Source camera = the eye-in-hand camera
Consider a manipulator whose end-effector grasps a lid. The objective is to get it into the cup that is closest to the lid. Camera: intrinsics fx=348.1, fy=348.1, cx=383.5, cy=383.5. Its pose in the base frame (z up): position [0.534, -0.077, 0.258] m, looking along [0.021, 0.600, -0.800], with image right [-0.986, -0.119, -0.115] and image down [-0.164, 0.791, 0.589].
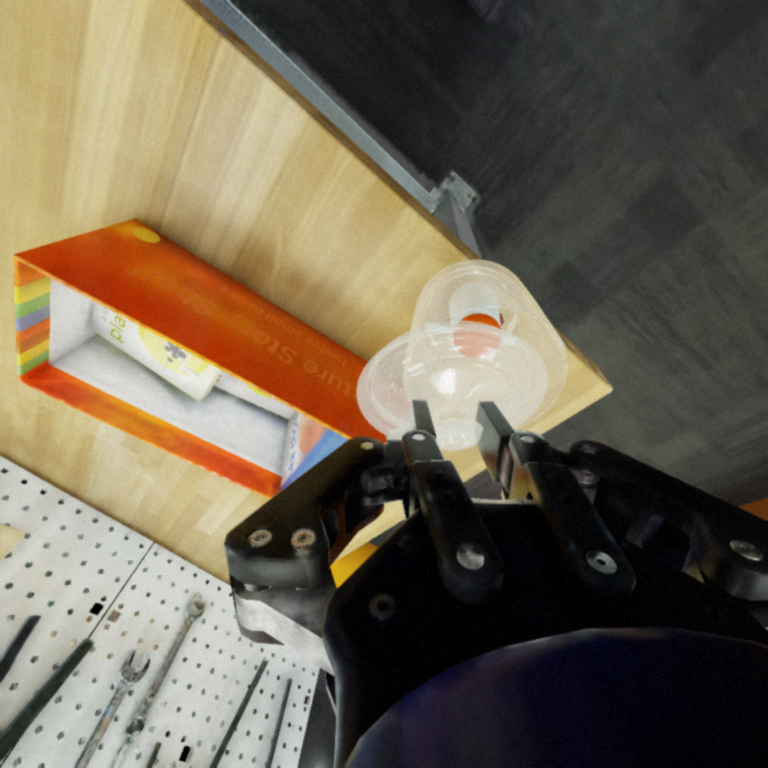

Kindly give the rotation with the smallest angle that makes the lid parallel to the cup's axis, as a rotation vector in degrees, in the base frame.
[11, 6, 0]
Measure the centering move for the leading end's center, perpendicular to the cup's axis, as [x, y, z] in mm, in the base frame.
[-21.2, 3.9, 0.0]
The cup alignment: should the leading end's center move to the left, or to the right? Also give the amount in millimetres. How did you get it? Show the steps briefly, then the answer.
Leading end at [447, 383], cup at [482, 379]
Gap along the axis ≈ 14.5 mm
Pushed straight in, it lands at [446, 367]
Its miss has a component of 33.9 px to the left
Scale that way ≈ 1.83 px/mm
Offset = 33.9 / 1.83 = 18.5 mm
So: 18.5 mm right
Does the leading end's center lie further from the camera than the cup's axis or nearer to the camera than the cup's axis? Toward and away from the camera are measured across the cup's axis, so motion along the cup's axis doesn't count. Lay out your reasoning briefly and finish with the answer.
Leading end at [447, 383], cup at [482, 379]
Gap along the axis ≈ 14.5 mm
Pushed straight in, it lands at [446, 367]
Its miss has a component of 16.1 px nearer to the camera
Scale that way ≈ 1.46 px/mm
Offset = 16.1 / 1.46 = 11.0 mm
So: Nearer
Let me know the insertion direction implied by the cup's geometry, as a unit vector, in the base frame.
[0.00, 0.00, -1.00]
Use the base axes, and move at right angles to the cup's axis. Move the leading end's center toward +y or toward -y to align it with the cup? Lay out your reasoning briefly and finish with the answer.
Move to the right ≈ 18.5 mm, along [-0.94, -0.35, 0.00]
Move further from the camera ≈ 11.0 mm, along [-0.35, 0.94, 0.00]
y: 18.5 × -0.35 + 11.0 × 0.94 = 3.9 mm
So: +y
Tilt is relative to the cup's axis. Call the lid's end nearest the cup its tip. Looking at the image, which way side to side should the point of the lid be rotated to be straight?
Right
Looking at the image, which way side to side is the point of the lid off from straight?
Left
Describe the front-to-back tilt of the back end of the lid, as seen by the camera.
Leaning away from the camera
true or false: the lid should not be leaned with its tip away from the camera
false
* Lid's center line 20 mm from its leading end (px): [451, 413]
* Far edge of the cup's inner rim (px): [487, 434]
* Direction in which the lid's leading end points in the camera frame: [0.03, -0.75, 0.66]
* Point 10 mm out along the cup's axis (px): [484, 390]
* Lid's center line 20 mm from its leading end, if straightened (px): [448, 407]
